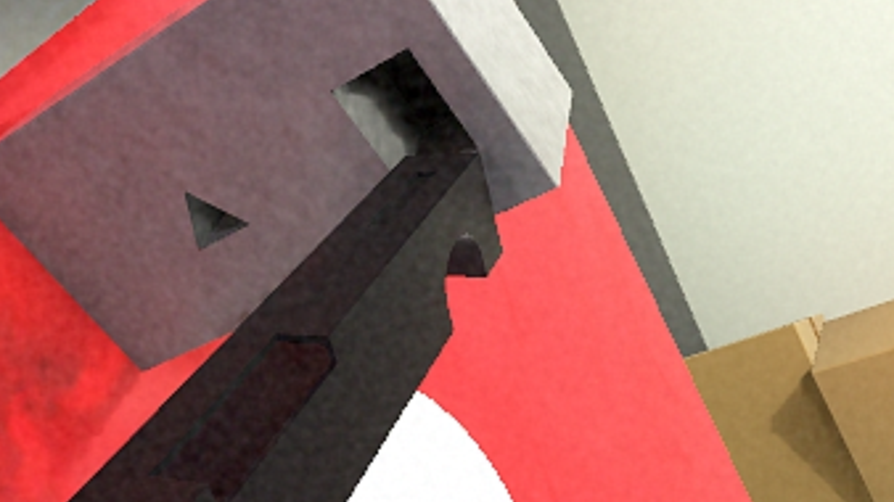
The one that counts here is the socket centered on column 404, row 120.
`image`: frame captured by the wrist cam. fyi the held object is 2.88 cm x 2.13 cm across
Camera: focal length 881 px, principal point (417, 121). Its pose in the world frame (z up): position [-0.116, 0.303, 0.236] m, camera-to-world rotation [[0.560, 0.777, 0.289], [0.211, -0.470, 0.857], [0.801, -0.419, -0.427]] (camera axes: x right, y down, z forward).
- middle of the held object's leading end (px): (454, 203)
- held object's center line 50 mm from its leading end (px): (368, 313)
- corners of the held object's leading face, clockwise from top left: (405, 156), (479, 151), (503, 252), (430, 252)
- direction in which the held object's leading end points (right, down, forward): [0.40, -0.39, 0.83]
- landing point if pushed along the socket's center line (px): (457, 194)
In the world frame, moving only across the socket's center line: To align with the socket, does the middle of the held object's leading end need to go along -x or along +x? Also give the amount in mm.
-x, 25 mm
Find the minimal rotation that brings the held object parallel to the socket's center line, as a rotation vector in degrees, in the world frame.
[-7, 0, 9]
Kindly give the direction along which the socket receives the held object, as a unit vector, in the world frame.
[0.00, 1.00, 0.00]
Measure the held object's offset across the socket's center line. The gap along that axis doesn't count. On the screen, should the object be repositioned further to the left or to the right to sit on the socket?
It should be repositioned further to the left.
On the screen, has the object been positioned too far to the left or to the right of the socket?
It has been positioned too far to the right.
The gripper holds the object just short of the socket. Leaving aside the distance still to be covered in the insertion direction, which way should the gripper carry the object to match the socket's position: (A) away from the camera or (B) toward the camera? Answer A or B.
B
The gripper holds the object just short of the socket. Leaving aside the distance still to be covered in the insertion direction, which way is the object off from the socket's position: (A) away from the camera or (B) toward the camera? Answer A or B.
A
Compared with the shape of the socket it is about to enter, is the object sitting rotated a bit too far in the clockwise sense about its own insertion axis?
Yes
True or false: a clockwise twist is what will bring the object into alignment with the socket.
False
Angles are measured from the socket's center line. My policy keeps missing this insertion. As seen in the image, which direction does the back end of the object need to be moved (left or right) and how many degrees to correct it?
Right, 12 degrees
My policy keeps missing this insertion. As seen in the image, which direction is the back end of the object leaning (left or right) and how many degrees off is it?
Left, 12 degrees
